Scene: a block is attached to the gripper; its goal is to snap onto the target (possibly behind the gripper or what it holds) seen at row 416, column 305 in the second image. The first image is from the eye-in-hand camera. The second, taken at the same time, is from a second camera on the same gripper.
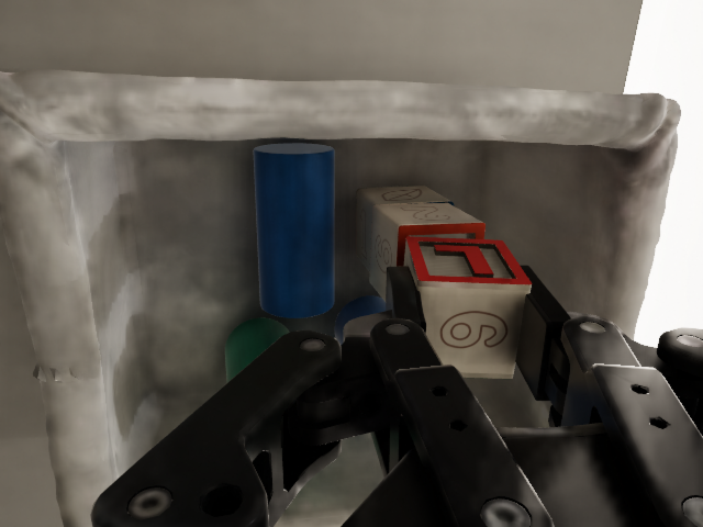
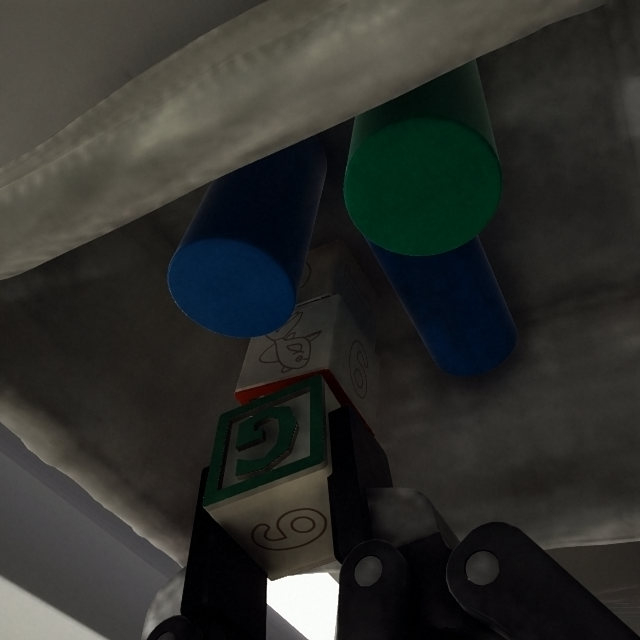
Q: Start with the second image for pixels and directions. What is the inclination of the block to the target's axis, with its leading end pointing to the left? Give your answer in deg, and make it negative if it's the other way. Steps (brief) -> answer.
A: Leading end at (296, 432)
20 mm back along its center line: (295, 492)
If it were straight, that would be at (284, 501)
The difference has a component of 9.8 px to the right
At about 4.24 px/mm, that's 9.8 / 4.24 = 2.3 mm
Its tail end leans asin(2.3 / 20) = 7° that way, so its leading end points to the left
So: 7
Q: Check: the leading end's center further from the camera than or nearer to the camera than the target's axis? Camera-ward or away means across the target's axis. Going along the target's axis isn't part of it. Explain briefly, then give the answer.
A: The second image: leading end at (296, 432), target at (305, 416)
The first image: leading end at (448, 281), target at (439, 269)
Let g be the gap along the axis, d the offset away from the second image's camera, and s the offset to the right in the second image
s ≈ -1.5 mm
In the second image it looks 4.5 mm out along the axis: 0.8 g + 0.6 d = 4.5
In the first image it looks 1.1 mm across the axis (down is positive): -0.99 d + 0.11 s = 1.1
Solving: g = 6.6 mm, d = -1.3 mm
So: Nearer
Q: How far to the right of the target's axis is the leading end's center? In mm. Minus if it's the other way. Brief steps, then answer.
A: Leading end at (296, 432), target at (305, 416)
Gap along the axis ≈ 6.6 mm
Pushed straight on, it lands at (300, 413)
Its miss has a component of 5.5 px to the left
Scale that way ≈ 3.67 px/mm
Offset = 5.5 / 3.67 = 1.5 mm
So: -1.5
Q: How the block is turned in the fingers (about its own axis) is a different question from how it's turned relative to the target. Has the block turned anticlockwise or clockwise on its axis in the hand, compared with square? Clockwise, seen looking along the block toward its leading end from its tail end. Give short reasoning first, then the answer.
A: Across its leading end, its midline runs from (248, 451) to (346, 413)
Square in the fingers, that would run from (250, 453) to (345, 411)
So it's rolled about 3° clockwise
So: Clockwise
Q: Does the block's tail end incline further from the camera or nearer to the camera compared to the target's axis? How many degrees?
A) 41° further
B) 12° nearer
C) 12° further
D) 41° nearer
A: B
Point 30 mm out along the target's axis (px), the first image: (480, 305)
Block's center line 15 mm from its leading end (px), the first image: (457, 305)
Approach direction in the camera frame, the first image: [-0.23, -0.32, 0.92]
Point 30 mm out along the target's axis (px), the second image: (287, 518)
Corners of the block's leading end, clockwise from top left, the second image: (219, 414), (321, 372), (370, 450), (275, 485)
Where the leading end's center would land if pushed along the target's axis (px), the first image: (440, 274)
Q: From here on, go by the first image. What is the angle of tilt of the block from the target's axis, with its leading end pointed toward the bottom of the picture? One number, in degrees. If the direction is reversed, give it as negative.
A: -6
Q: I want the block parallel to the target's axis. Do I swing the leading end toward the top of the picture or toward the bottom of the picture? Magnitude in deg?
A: 6° down
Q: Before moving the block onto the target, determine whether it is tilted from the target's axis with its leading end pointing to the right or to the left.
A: Right
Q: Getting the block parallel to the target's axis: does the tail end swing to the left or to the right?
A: Right
